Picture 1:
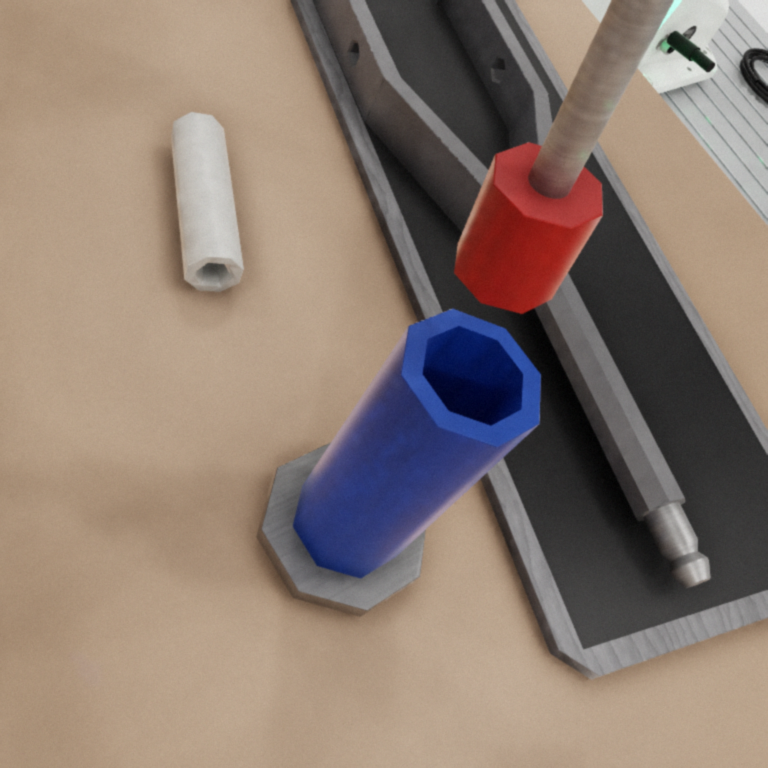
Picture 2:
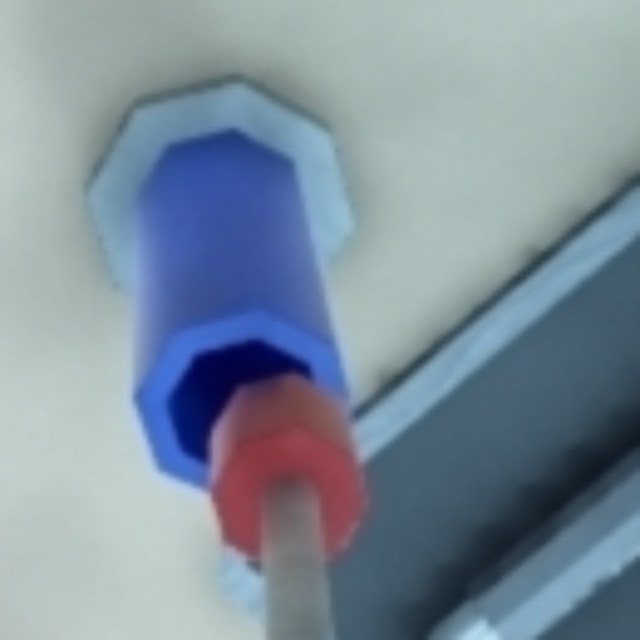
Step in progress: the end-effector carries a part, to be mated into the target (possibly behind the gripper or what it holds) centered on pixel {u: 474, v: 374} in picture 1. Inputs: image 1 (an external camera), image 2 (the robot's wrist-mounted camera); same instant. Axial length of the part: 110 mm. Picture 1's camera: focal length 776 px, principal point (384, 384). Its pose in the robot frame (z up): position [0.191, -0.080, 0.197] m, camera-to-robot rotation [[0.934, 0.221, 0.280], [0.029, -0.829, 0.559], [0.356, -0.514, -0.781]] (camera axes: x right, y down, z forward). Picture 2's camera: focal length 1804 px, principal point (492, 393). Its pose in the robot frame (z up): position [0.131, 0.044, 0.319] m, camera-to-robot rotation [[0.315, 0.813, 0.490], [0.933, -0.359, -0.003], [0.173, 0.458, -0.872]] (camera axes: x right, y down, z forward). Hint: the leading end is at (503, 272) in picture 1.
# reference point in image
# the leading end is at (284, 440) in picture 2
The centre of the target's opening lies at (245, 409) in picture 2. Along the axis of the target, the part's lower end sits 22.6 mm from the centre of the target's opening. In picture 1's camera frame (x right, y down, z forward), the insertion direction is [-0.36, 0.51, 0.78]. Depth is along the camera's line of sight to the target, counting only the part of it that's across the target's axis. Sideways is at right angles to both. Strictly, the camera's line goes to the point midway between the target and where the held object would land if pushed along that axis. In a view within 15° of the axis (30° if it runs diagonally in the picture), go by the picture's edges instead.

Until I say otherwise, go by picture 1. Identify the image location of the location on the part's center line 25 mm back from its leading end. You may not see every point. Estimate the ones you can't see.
(559, 163)
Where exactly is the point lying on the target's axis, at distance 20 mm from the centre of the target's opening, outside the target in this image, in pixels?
(524, 315)
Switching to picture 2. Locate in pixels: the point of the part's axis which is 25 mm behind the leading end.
(290, 513)
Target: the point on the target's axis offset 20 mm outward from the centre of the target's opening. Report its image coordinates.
(253, 477)
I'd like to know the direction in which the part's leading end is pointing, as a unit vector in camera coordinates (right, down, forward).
[-0.13, -0.33, 0.93]
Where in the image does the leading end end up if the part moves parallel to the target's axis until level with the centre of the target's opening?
(273, 364)
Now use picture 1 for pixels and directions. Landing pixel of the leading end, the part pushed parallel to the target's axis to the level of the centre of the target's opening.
(450, 342)
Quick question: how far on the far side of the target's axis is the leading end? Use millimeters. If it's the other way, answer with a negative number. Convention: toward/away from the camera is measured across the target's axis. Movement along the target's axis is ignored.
3
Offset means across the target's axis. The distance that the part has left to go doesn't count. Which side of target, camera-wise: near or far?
Far.
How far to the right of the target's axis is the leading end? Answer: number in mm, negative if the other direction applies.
-8
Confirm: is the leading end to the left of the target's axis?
yes
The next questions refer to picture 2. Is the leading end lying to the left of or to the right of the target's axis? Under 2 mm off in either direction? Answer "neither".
right
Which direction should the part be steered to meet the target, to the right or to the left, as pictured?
It should be steered to the left.
